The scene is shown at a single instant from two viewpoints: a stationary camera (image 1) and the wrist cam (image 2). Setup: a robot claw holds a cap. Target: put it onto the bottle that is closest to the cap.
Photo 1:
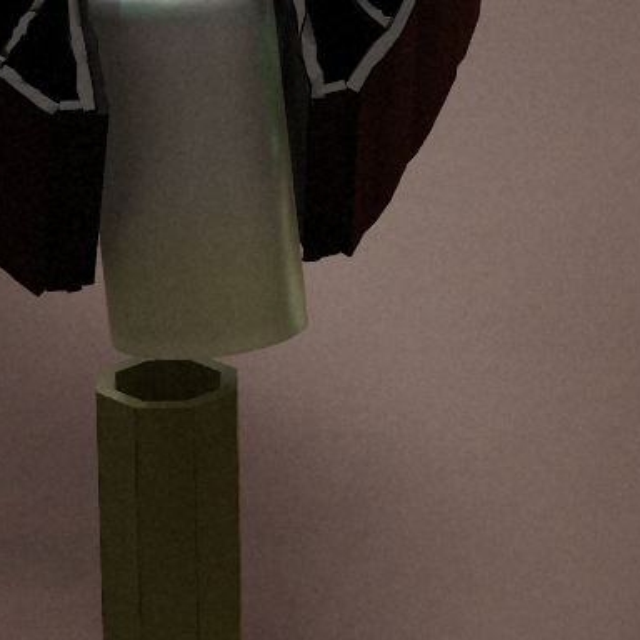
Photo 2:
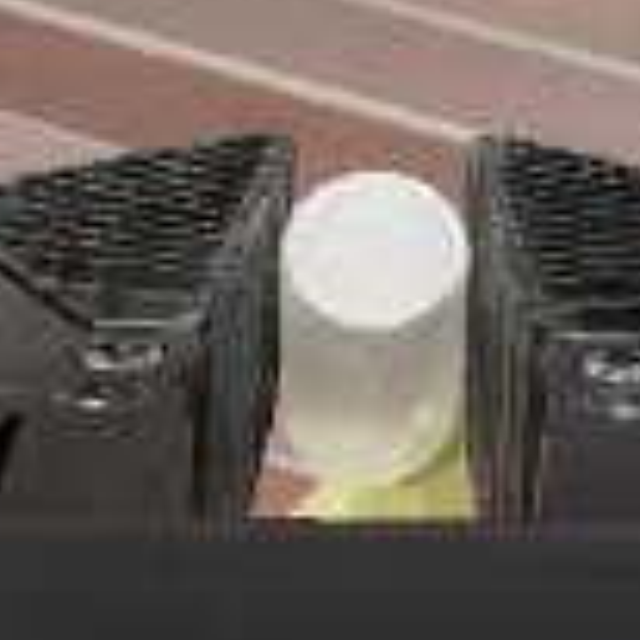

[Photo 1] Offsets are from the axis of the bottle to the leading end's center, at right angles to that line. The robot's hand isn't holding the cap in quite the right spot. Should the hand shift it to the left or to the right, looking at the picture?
It should shift it to the left.

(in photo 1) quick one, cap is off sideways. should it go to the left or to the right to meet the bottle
to the left

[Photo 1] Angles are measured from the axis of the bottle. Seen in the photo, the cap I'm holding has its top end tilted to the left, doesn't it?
Yes

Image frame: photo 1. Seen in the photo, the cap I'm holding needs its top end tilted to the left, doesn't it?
No

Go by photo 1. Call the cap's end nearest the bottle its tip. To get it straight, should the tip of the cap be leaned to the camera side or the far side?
Lean it 6° to the far side.
